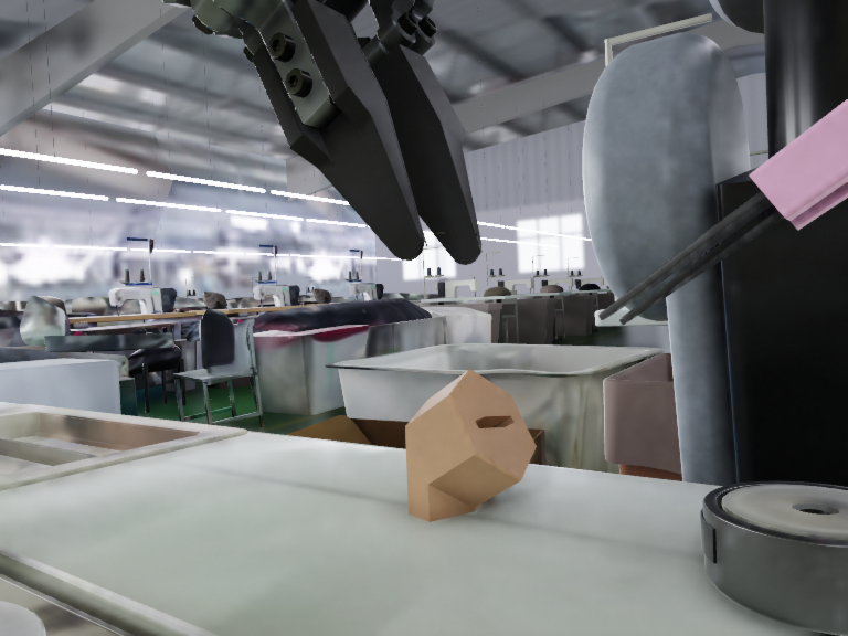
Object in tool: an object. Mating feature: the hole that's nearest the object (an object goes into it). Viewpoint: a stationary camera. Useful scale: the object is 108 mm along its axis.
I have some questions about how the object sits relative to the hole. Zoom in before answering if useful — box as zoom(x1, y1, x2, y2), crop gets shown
zoom(368, 110, 848, 590)
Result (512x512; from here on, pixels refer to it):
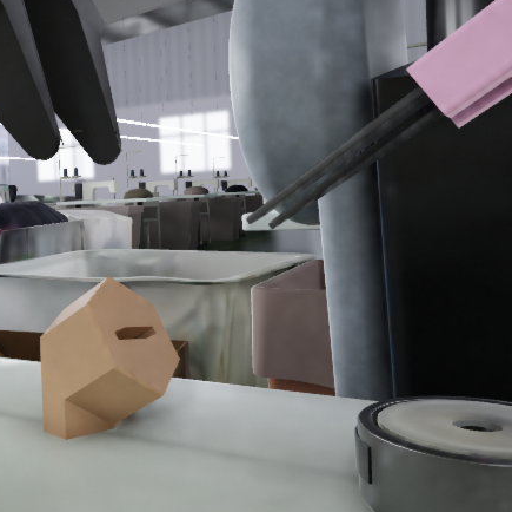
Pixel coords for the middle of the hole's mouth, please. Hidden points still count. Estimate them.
[136, 332]
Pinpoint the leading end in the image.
[258, 224]
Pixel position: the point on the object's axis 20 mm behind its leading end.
[354, 156]
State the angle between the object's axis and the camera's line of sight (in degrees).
74
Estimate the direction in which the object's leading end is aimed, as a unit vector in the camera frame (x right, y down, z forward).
[-0.67, 0.57, 0.48]
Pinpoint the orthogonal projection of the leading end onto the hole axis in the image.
[270, 244]
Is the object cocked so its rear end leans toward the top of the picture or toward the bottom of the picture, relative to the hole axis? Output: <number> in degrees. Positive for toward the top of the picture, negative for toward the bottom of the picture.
1
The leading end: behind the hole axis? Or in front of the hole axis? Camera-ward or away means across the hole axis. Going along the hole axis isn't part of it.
Behind
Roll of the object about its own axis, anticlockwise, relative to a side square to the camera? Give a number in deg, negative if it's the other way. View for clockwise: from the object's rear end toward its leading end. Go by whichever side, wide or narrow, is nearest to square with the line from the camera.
-19
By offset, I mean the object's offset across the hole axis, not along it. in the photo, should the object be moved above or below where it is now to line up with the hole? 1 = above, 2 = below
2
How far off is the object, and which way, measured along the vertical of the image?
4.1 mm toward the top
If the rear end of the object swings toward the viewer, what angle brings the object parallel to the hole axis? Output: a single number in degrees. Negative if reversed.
1
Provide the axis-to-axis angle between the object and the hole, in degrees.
2
